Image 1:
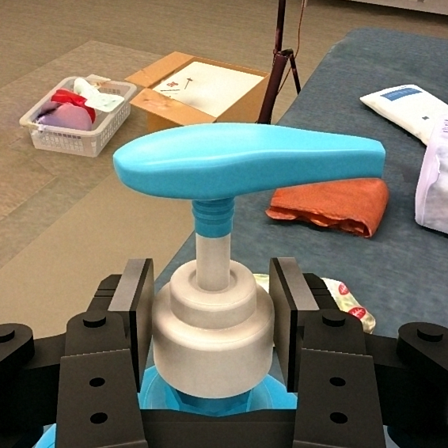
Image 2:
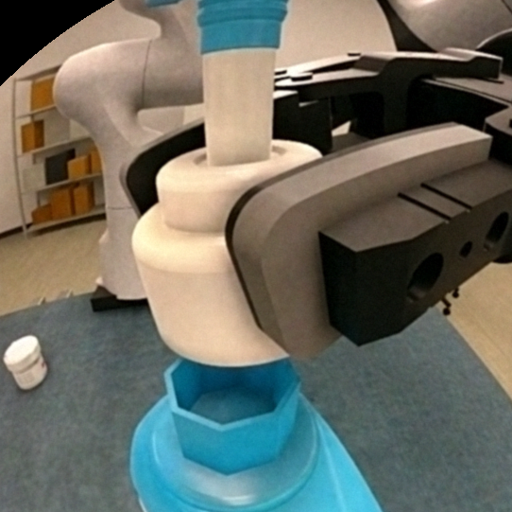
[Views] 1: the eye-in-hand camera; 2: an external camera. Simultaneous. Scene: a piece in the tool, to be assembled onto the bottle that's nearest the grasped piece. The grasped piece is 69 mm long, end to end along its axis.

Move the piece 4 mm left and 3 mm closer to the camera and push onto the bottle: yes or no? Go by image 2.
No. Tilt the piece's back end 8° right and 7° farther from the camera, pivoting on its lower end. Then make that move, and push it straight on.
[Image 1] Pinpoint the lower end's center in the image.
(212, 352)
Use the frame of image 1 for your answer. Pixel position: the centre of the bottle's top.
(210, 374)
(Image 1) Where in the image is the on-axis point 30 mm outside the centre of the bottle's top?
(213, 314)
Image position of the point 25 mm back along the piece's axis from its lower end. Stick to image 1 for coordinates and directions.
(213, 284)
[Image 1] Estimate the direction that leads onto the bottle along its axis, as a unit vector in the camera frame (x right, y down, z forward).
[-0.01, 0.78, 0.63]
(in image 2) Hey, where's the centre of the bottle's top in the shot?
(231, 375)
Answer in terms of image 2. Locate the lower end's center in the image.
(249, 296)
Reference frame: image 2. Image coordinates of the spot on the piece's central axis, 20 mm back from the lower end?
(241, 195)
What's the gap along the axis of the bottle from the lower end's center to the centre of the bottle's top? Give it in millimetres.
18 mm
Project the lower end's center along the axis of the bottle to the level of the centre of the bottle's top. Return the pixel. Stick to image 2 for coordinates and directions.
(247, 367)
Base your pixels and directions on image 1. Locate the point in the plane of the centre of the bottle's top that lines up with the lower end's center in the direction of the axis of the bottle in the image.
(211, 386)
